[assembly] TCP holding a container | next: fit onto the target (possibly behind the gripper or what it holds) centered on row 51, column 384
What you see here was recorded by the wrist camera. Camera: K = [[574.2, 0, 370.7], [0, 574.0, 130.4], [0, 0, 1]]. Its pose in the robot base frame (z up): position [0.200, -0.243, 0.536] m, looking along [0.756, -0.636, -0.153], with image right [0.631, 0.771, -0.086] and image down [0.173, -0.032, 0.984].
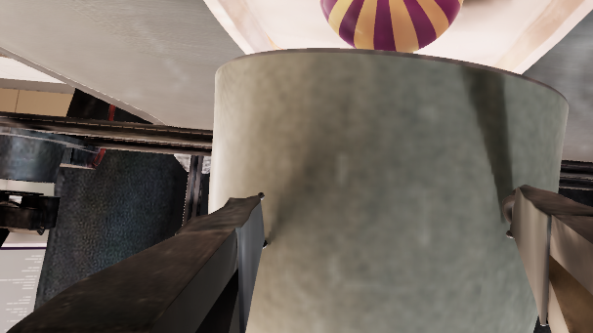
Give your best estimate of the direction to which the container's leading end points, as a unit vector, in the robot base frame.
[-0.01, 0.01, -1.00]
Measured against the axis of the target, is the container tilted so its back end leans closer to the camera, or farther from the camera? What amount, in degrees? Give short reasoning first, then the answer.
If it were straight, the container would be seen about 78° from end-on
It's seen about 78° from end-on
Its back end leans 78 - 78 = 0°
Answer: 0°
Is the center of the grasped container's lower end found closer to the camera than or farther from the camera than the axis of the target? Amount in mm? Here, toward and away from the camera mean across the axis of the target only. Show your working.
Leading end at (389, 96), target at (384, 51)
Gap along the axis ≈ 17.8 mm
Pushed straight on, it lands at (393, 49)
Its miss has a component of 2.8 px closer to the camera
Scale that way ≈ 0.78 px/mm
Offset = 2.8 / 0.78 = 3.6 mm
Answer: Closer, 3.6 mm
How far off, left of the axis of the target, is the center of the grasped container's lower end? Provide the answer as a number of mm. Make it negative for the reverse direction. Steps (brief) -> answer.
Leading end at (389, 96), target at (384, 51)
Gap along the axis ≈ 17.8 mm
Pushed straight on, it lands at (393, 49)
Its miss has a component of 9.3 px right
Scale that way ≈ 2.67 px/mm
Offset = 9.3 / 2.67 = 3.5 mm
Answer: -3.5
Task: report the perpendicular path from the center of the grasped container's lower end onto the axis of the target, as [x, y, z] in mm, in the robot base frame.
[0.6, -5.0, 0.0]
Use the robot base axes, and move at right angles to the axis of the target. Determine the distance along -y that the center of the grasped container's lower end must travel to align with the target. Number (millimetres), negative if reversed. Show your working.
Move right ≈ -3.5 mm, along [0.63, 0.78, 0.00]
Move farther from the camera ≈ 3.6 mm, along [0.78, -0.63, 0.00]
y: -3.5 × 0.78 + 3.6 × -0.63 = -5.0 mm
Answer: 5.0
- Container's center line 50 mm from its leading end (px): (378, 234)
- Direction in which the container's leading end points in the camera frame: [0.09, -0.99, 0.14]
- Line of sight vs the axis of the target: 73°
